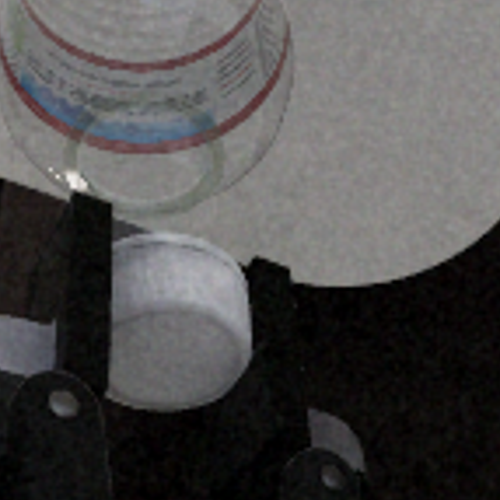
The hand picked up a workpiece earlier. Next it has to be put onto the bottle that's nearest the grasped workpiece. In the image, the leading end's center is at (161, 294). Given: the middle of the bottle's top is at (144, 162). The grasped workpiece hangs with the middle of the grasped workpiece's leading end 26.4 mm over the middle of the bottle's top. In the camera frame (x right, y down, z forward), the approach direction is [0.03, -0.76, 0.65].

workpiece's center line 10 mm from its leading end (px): (162, 338)
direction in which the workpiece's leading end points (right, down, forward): [0.04, -0.75, 0.66]
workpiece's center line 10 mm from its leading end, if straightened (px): (162, 339)
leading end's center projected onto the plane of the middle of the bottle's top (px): (158, 191)
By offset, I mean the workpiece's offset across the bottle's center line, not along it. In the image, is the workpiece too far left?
No
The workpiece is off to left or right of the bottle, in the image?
Right
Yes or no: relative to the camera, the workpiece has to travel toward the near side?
Yes
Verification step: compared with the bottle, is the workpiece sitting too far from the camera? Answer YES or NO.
YES
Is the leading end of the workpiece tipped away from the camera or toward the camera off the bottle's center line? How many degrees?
away, 1°
